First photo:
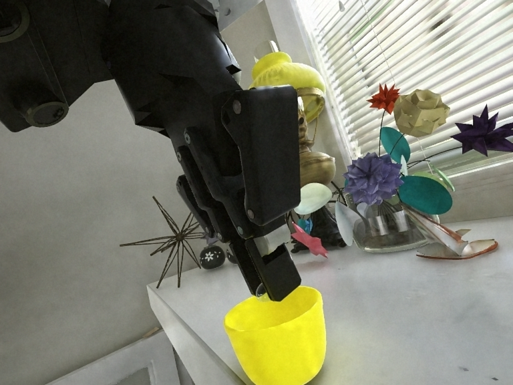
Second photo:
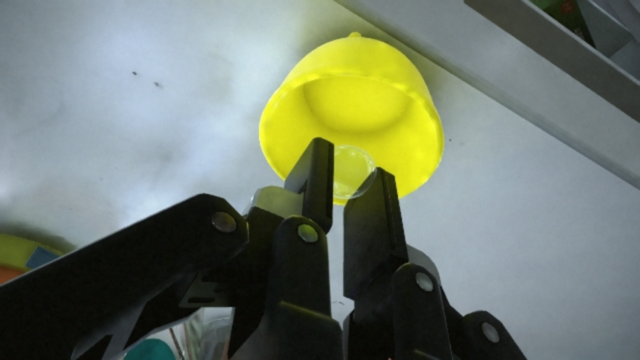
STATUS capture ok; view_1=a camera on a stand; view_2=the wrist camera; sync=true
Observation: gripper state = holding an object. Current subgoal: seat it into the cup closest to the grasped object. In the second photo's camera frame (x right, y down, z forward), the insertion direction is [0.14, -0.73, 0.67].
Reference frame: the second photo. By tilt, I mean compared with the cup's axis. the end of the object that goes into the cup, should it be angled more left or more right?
right

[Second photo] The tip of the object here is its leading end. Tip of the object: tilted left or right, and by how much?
Left by 5.3°

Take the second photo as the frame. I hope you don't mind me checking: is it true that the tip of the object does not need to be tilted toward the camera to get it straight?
No

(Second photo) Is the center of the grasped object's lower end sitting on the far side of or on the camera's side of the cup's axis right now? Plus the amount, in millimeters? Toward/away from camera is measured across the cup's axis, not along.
far side, 4 mm

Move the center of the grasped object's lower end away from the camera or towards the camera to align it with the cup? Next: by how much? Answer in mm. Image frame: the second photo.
towards, 4 mm
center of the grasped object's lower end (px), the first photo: (272, 294)
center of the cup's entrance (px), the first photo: (271, 304)
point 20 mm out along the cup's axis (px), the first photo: (262, 270)
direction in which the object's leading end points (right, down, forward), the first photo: [0.42, 0.91, -0.04]
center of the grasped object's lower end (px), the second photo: (345, 167)
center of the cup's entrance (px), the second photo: (348, 149)
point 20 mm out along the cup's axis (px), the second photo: (341, 196)
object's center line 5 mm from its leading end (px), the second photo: (345, 177)
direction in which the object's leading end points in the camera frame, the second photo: [0.04, -0.62, 0.79]
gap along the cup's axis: 5 mm
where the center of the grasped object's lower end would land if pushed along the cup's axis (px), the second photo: (346, 156)
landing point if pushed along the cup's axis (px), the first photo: (274, 302)

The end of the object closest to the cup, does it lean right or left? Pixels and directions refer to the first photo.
It leans right.

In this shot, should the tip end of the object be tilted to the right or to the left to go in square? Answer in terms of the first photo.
It should be tilted to the left.

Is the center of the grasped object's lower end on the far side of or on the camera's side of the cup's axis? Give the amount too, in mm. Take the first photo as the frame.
far side, 3 mm

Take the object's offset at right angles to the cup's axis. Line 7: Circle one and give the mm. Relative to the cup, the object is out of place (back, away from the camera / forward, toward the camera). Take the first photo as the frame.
Back, away from the camera, 3 mm
